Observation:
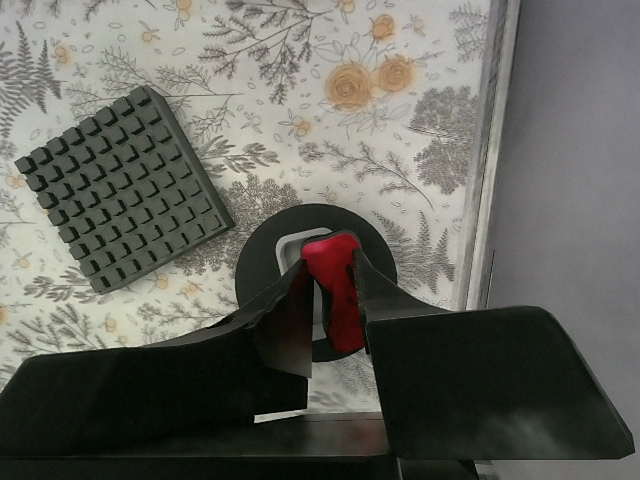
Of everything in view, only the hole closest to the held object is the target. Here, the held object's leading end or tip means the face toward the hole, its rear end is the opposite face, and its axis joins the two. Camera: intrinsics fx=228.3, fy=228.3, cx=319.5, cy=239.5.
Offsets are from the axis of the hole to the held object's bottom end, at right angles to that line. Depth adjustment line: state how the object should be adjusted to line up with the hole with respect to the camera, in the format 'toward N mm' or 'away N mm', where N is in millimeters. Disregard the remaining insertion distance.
away 5.7 mm

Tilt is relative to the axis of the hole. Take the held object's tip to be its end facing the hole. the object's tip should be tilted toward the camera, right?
no

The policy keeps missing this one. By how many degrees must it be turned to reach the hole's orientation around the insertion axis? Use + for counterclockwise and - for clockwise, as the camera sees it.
-3.4°

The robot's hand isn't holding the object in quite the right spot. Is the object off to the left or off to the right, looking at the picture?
It's off to the right.

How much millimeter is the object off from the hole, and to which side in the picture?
18.5 mm to the right
